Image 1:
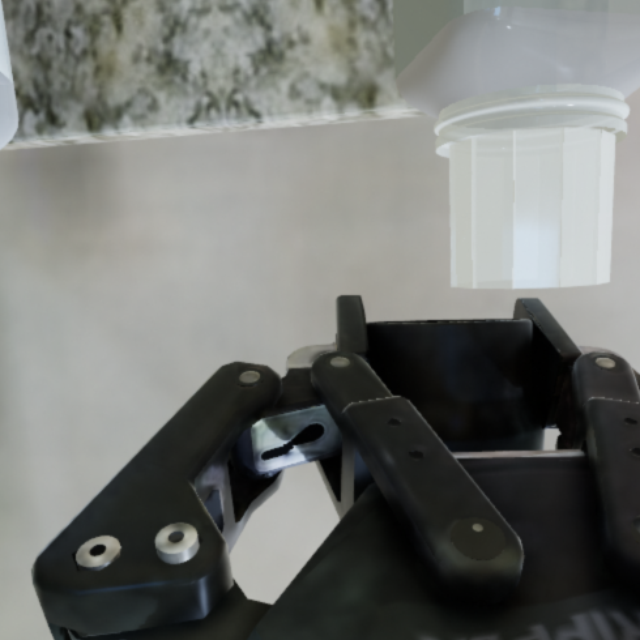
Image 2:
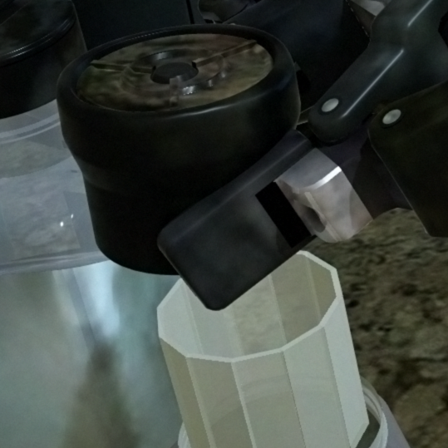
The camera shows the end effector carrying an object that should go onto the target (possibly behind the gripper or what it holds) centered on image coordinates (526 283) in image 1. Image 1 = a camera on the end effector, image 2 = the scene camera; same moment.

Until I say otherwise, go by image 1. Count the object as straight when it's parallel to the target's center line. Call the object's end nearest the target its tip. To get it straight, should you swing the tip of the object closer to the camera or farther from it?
closer
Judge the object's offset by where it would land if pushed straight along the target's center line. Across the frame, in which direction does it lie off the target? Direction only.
left
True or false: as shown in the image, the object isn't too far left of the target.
False
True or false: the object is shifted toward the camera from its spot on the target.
True
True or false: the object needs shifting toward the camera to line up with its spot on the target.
False
